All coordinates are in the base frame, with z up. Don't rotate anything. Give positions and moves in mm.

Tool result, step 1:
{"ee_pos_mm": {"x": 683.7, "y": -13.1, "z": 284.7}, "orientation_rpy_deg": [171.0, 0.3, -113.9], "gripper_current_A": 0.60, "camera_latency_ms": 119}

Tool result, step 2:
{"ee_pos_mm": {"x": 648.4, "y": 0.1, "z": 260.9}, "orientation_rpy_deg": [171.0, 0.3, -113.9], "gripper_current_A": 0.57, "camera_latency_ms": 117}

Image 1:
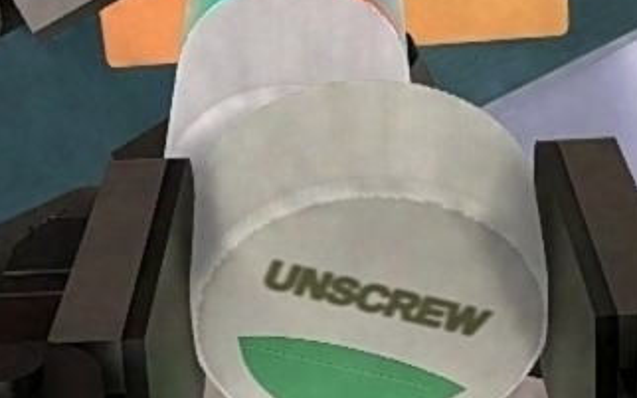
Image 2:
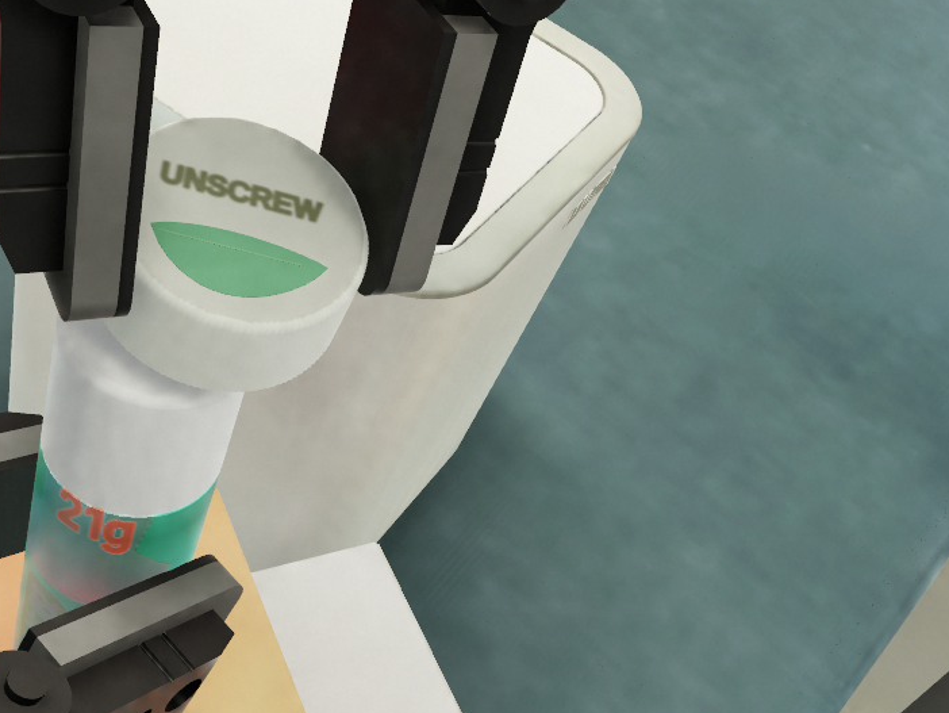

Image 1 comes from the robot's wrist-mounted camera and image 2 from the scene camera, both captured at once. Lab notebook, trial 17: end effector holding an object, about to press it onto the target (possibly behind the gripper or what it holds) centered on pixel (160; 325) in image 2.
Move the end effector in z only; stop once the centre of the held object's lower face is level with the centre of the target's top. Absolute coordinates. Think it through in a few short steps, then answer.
Now at {"x": 648.4, "y": 0.1, "z": 260.9}
Move by {"x": 0.0, "y": 0.0, "z": -5.0}
x: 648.4 + 0.0 = 648.4
y: 0.1 + 0.0 = 0.1
z: 260.9 - 5.0 = 255.9
Final answer: {"x": 648.4, "y": 0.1, "z": 255.9}

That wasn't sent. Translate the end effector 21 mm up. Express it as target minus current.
{"x": 0.0, "y": 0.0, "z": 21.0}
